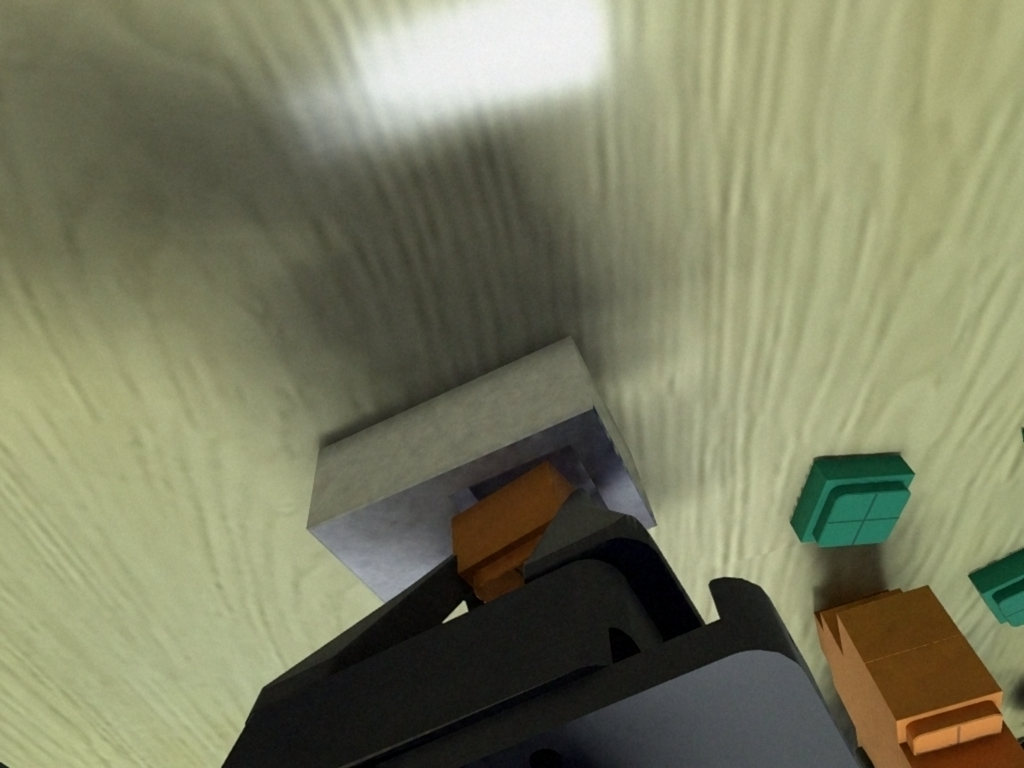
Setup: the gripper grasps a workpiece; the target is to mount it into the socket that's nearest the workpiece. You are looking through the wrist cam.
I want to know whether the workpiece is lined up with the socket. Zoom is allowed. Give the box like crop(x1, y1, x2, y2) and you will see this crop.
crop(310, 350, 640, 680)
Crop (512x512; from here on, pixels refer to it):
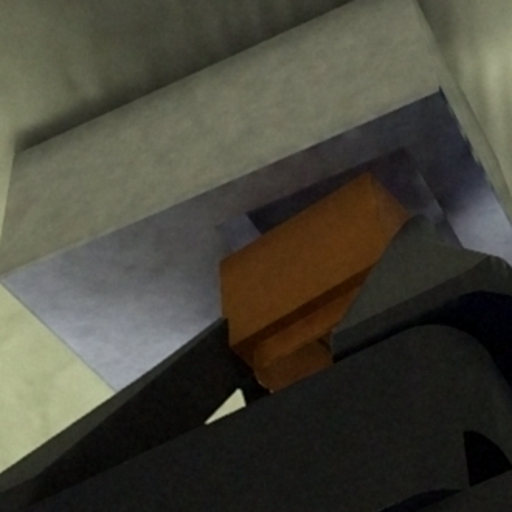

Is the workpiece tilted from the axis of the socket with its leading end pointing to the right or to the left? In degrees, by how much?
0°

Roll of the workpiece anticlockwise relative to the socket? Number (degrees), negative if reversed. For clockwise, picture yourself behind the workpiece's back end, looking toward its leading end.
10

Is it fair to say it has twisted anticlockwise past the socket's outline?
Yes

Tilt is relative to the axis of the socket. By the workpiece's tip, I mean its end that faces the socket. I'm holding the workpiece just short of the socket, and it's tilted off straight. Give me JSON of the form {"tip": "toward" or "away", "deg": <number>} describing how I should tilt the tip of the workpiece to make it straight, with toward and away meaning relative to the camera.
{"tip": "toward", "deg": 2}

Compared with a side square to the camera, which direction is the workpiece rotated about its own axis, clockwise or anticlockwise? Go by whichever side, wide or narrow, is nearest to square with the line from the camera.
Anticlockwise

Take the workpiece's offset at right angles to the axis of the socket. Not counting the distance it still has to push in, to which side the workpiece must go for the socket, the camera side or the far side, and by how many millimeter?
To the camera side, 2.3 mm.

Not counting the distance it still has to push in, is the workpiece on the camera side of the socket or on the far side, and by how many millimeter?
On the far side, 2.3 mm.

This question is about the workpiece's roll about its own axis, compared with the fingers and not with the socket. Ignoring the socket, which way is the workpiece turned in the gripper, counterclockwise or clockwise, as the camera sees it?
It's turned counterclockwise in the gripper.

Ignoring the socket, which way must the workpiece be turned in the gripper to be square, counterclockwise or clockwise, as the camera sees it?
It must be turned clockwise in the gripper.
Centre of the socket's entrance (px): (350, 249)
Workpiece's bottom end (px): (345, 266)
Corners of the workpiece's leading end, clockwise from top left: (218, 261), (368, 170), (466, 270), (324, 350)
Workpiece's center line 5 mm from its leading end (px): (348, 287)
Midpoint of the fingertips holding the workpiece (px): (349, 286)
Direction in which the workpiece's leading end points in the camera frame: [-0.11, -0.58, 0.81]
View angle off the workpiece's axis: 47°
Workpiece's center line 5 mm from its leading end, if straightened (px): (348, 288)
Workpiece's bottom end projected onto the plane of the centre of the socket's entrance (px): (343, 259)
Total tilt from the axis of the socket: 2°
